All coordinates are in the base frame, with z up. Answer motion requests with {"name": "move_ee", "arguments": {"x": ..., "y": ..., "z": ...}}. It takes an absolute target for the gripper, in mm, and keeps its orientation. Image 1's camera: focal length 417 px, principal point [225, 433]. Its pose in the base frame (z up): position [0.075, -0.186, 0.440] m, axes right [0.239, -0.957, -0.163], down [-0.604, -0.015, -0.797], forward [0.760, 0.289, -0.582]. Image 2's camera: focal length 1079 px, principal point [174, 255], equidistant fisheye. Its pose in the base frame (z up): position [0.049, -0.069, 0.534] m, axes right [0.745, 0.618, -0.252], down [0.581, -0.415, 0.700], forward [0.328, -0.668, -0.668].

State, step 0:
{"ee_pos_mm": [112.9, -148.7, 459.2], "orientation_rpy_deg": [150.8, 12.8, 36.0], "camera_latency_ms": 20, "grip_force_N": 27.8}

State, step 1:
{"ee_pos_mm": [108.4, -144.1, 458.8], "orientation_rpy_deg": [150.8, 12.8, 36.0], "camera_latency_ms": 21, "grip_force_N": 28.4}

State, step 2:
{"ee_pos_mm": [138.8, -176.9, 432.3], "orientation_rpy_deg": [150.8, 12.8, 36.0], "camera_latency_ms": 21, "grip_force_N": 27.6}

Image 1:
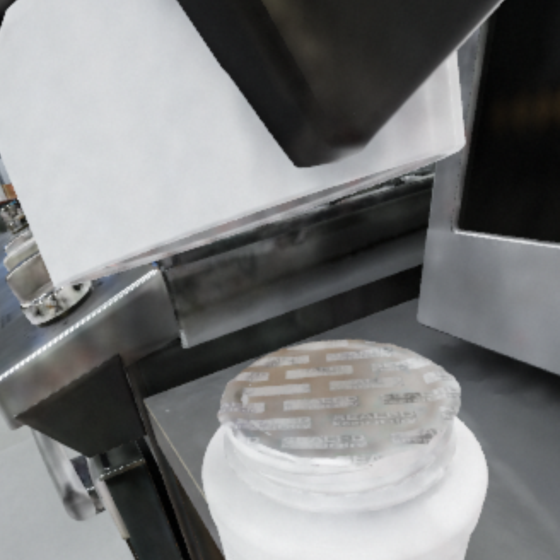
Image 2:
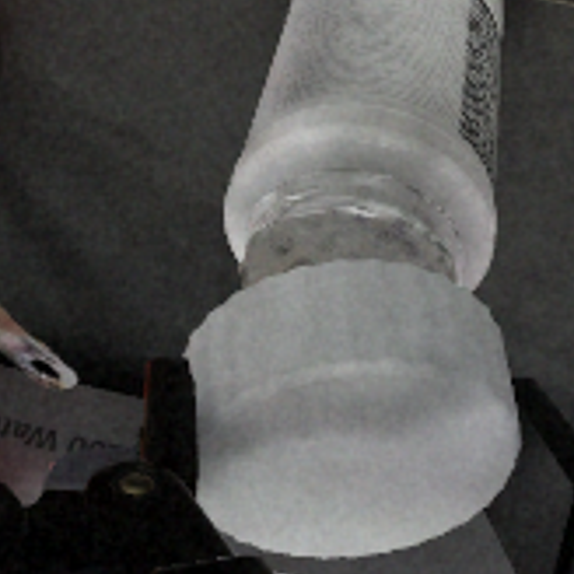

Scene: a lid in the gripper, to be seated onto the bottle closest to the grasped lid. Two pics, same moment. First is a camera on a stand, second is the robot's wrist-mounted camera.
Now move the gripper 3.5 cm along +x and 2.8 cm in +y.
{"name": "move_ee", "arguments": {"x": 173.8, "y": -148.9, "z": 432.3}}

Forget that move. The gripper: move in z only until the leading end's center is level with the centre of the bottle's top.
{"name": "move_ee", "arguments": {"x": 138.8, "y": -176.9, "z": 403.6}}
